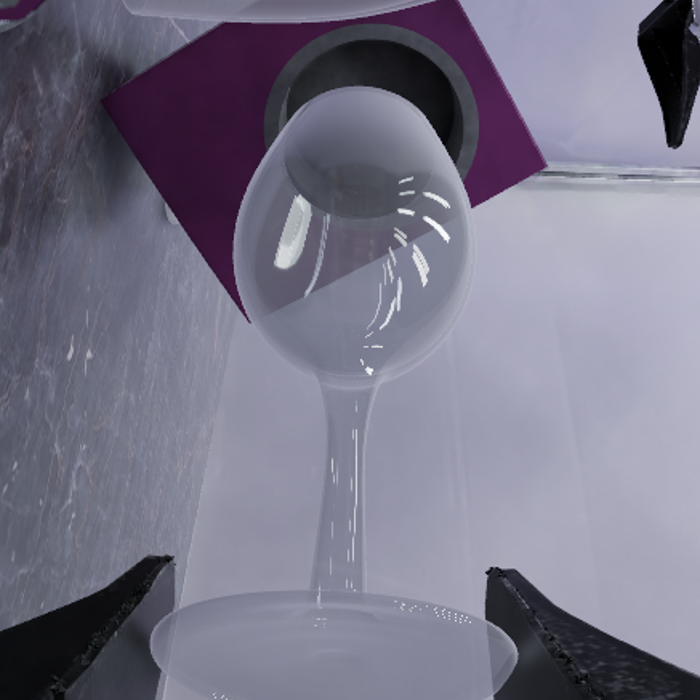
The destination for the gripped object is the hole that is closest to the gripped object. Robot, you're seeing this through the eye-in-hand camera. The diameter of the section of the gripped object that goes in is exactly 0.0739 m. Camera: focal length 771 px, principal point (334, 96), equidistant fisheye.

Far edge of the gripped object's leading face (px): (360, 222)
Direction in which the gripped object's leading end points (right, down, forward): [0.05, -0.45, 0.89]

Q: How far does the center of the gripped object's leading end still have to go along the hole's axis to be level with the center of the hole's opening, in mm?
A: Unclear at this size: roughly 3 to 36 mm. A closer look would settle it.
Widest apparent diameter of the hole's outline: 185 px
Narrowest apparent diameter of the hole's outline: 177 px

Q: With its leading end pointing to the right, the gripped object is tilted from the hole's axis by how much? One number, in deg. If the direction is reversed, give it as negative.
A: 1

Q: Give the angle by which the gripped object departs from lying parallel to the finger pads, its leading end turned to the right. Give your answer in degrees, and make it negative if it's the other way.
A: 1
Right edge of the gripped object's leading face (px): (439, 156)
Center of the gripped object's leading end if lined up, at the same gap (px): (372, 149)
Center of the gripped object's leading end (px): (359, 157)
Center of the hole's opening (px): (371, 131)
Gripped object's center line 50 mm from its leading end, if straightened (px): (358, 203)

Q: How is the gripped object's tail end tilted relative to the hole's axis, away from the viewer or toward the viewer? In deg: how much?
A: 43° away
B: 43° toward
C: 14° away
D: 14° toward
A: C

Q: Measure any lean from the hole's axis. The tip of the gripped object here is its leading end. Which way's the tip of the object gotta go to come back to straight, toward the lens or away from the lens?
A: Away

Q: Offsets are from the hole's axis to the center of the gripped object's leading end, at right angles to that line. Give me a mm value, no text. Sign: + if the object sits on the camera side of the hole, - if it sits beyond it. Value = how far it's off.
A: -3.3
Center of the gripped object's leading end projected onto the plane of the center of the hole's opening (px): (359, 139)
